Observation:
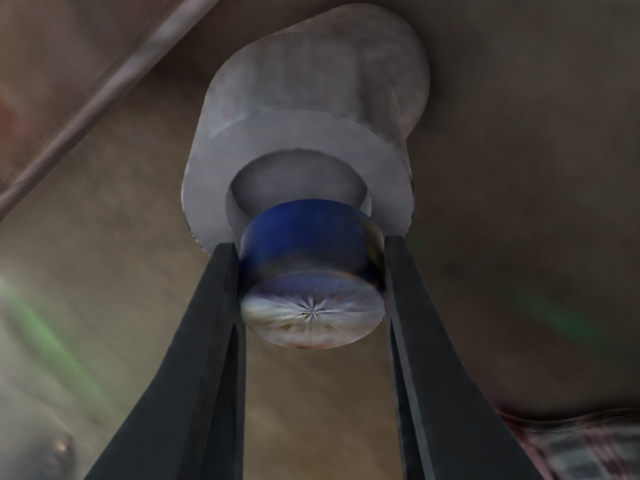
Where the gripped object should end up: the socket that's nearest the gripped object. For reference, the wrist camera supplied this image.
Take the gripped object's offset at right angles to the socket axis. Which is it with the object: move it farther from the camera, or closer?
Move it closer to the camera, 5.1 mm.
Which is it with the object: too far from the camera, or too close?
Too far from the camera, 5.1 mm.
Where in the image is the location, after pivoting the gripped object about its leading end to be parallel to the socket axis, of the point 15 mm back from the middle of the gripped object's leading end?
(311, 300)
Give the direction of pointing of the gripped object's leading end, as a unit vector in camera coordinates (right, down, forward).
[-0.02, -0.76, 0.65]
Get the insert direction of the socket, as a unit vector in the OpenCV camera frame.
[0.00, -0.66, 0.75]
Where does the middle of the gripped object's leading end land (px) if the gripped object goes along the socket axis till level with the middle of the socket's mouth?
(312, 228)
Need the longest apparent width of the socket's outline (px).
146 px
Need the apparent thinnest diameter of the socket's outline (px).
114 px
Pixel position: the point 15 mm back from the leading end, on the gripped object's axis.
(313, 307)
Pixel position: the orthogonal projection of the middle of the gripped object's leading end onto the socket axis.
(297, 229)
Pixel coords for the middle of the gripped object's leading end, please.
(312, 248)
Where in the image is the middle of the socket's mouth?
(298, 210)
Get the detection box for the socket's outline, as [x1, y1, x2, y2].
[225, 148, 371, 262]
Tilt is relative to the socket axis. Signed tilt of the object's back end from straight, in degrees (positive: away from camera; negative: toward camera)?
+8°
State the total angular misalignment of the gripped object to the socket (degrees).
8 degrees
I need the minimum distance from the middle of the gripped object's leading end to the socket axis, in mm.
6.1 mm
